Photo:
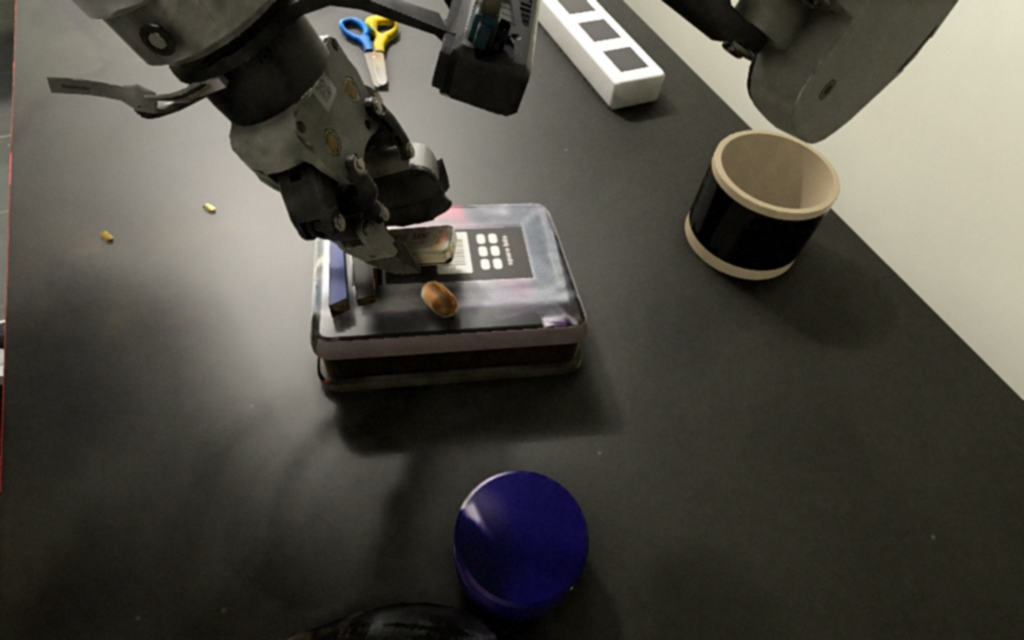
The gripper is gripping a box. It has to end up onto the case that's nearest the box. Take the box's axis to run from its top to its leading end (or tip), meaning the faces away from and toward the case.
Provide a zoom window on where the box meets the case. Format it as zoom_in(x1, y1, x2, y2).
zoom_in(130, 0, 660, 530)
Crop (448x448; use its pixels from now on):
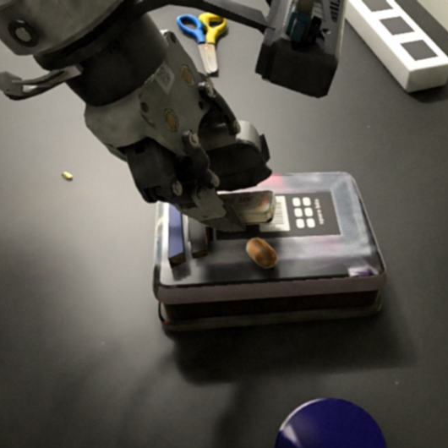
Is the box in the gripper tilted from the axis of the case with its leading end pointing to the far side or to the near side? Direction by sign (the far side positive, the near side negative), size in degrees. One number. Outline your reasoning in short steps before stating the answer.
Leading end at (240, 213)
10 mm back along its center line: (236, 203)
If it were straight, that would be at (239, 204)
The difference has a component of 1.1 px to the far side
At about 1.02 px/mm, that's 1.1 / 1.02 = 1.1 mm
Its top leans asin(1.1 / 10) = 6° that way, so its leading end points to the near side
=> -6
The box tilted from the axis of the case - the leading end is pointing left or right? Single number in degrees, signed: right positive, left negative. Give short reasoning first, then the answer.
Leading end at (240, 213)
10 mm back along its center line: (236, 203)
If it were straight, that would be at (239, 204)
The difference has a component of 3.3 px left
At about 1.41 px/mm, that's 3.3 / 1.41 = 2.3 mm
Its top leans asin(2.3 / 10) = 13° that way, so its leading end points right
=> 13
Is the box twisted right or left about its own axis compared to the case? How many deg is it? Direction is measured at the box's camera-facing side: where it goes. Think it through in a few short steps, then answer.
Across its leading end, its midline runs from (205, 215) to (275, 211)
Matched to the case, that would run from (204, 221) to (275, 206)
So it's rolled about 13° left
=> 13° left
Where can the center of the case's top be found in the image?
(267, 222)
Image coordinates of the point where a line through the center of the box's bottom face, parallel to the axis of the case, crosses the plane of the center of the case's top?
(240, 222)
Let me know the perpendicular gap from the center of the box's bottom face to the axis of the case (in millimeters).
20.3
